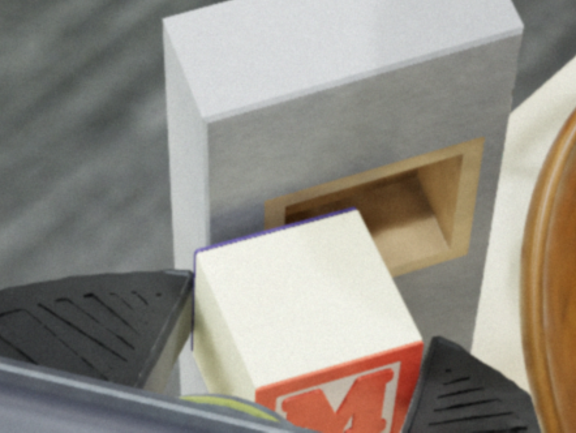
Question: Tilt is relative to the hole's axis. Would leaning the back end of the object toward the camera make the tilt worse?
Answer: Yes
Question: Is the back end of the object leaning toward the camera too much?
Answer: Yes
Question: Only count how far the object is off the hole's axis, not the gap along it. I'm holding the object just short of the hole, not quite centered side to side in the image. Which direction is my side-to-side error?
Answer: Leftward.
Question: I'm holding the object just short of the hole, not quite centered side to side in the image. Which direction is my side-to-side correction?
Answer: Rightward.
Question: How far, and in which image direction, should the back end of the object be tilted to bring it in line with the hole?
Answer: 3° to the left
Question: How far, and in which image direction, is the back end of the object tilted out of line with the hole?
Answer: 3° to the right
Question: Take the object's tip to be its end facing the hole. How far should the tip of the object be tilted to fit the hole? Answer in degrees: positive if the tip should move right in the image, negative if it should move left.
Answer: +3°
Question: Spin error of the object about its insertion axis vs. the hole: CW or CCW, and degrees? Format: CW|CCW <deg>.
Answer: CW 4
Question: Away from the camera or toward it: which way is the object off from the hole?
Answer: toward
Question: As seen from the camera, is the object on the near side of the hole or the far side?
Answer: near
